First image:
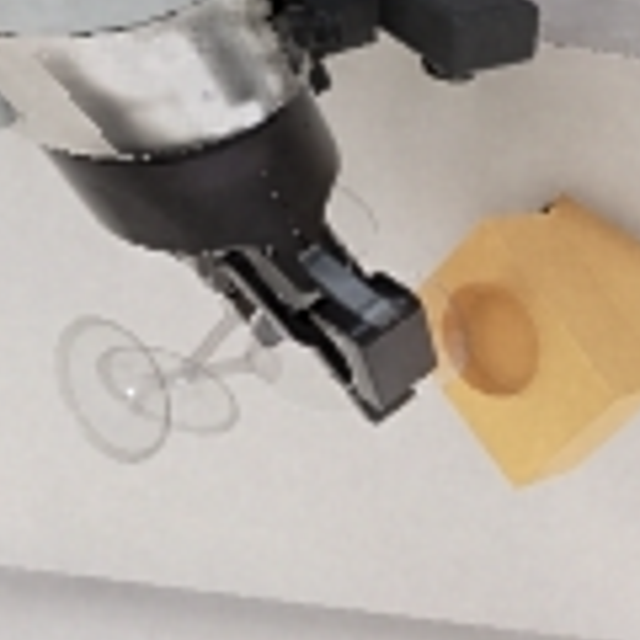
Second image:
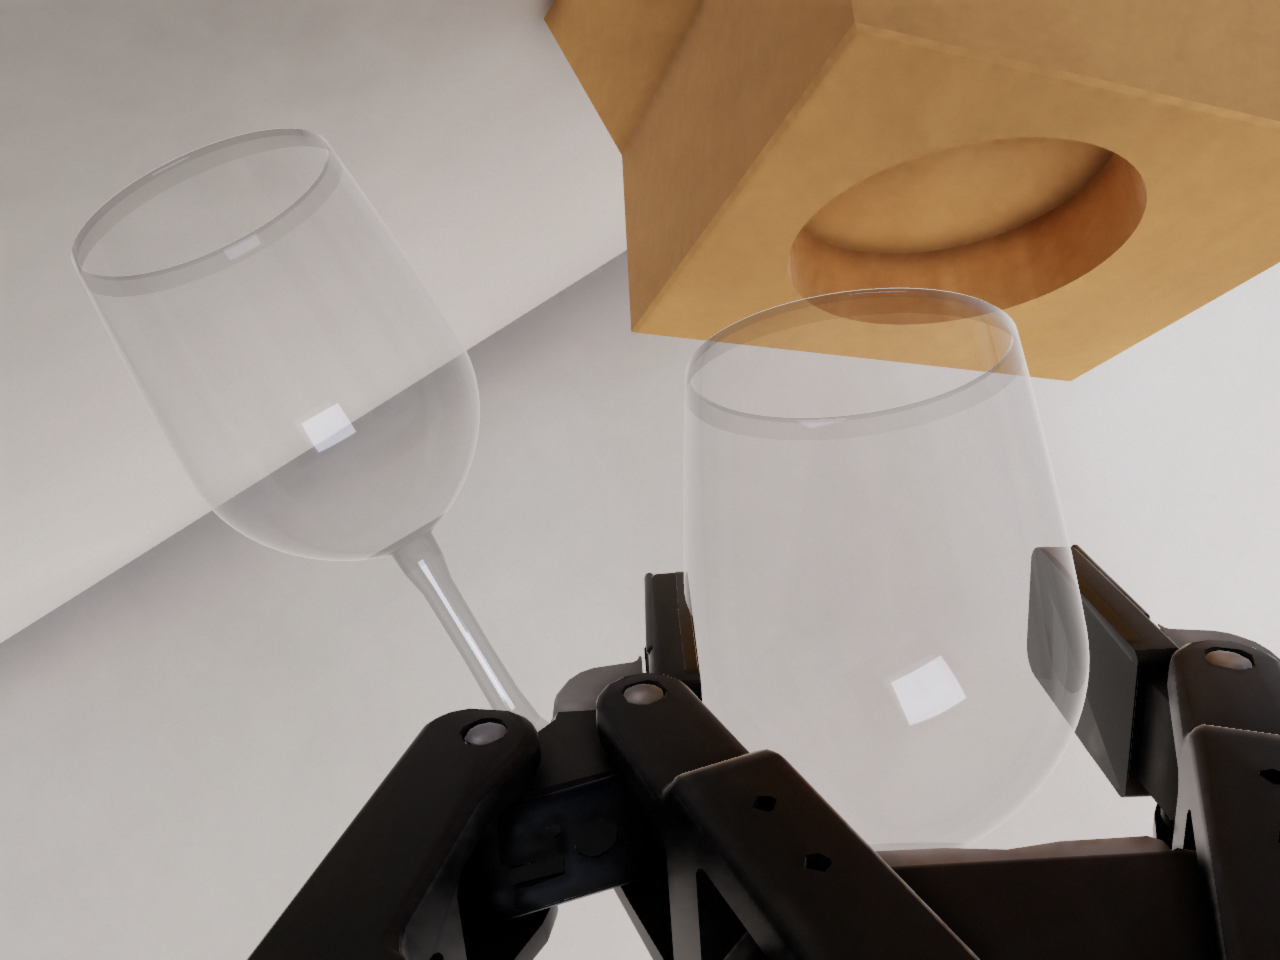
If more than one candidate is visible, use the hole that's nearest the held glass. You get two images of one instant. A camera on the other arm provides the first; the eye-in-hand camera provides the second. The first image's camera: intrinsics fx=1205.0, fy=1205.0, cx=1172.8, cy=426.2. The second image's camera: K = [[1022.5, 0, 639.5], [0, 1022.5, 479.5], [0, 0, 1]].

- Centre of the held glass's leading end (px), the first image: (423, 328)
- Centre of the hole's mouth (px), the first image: (490, 339)
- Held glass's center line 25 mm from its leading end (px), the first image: (374, 338)
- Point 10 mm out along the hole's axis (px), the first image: (472, 343)
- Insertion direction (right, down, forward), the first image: [0.27, -0.22, 0.94]
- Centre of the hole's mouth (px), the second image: (959, 245)
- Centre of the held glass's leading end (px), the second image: (846, 361)
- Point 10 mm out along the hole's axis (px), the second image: (968, 300)
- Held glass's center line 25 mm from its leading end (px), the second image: (863, 512)
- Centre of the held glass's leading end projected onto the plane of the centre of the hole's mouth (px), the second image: (834, 265)
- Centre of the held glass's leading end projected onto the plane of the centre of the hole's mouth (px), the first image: (455, 323)

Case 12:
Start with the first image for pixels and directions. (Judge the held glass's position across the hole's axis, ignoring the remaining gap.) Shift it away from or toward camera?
Toward

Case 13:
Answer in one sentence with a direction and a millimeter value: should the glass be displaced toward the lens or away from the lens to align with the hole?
It should be displaced 17.1 mm toward the lens.

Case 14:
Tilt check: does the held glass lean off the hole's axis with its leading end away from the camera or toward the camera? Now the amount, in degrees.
1° toward

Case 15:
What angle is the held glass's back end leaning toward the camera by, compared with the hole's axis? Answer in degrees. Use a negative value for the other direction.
-1

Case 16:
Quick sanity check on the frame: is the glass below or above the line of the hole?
Above

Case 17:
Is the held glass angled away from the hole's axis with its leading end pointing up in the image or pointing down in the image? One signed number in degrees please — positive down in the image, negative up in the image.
-1

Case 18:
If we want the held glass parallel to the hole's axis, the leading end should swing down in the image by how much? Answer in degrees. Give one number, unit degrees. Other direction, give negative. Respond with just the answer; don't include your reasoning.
1

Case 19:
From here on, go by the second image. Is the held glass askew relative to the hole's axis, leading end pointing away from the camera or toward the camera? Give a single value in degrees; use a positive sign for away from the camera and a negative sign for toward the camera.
-2

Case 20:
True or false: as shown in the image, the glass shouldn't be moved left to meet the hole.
True
